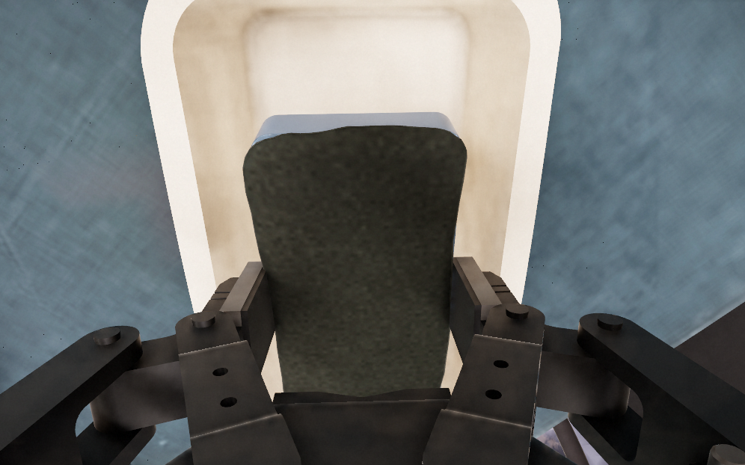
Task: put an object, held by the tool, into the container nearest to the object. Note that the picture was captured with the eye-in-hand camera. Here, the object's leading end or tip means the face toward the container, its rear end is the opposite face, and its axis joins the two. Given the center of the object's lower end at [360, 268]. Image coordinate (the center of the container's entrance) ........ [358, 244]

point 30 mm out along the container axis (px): [358, 295]
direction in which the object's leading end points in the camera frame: [-0.04, -0.55, 0.84]
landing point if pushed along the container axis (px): [360, 258]
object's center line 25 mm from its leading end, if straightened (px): [361, 314]
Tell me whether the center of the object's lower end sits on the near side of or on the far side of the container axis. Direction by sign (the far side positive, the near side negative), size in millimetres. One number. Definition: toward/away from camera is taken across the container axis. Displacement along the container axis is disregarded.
5.5
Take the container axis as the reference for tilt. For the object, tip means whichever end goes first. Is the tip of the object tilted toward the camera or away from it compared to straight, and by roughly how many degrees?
Toward the camera, 4.4°
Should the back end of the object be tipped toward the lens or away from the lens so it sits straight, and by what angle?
Toward the lens, 4.4°
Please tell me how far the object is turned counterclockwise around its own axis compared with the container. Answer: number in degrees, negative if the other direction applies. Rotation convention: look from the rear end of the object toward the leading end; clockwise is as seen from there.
0.2
